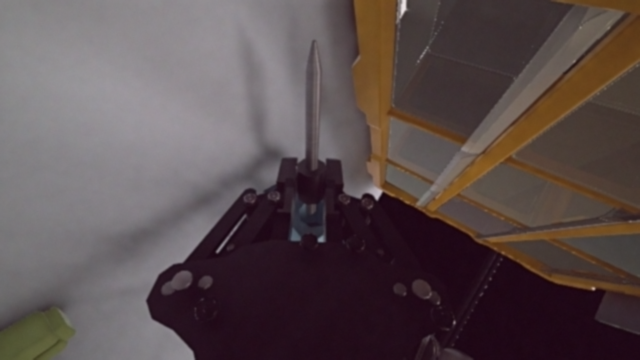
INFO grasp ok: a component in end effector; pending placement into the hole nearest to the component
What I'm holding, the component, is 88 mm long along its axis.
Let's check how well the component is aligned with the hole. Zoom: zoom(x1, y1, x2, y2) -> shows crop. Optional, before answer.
zoom(250, 120, 390, 260)
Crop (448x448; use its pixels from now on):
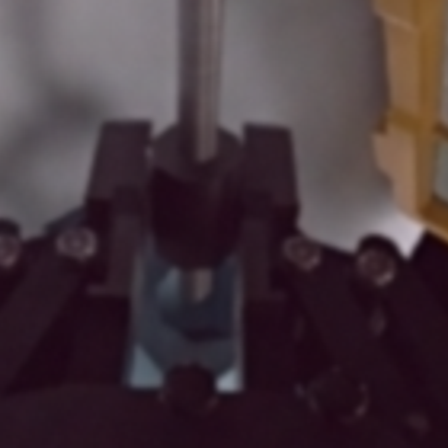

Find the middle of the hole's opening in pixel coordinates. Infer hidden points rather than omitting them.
(206, 298)

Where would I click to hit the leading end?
(193, 296)

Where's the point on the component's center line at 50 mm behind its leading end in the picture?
(198, 63)

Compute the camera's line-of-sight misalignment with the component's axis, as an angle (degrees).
39°

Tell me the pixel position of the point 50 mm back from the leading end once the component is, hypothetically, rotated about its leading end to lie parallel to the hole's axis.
(194, 92)

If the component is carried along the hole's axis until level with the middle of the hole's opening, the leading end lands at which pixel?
(193, 300)

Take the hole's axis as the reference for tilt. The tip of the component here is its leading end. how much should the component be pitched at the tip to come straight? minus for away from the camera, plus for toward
-7°

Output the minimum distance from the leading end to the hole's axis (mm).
2.4 mm
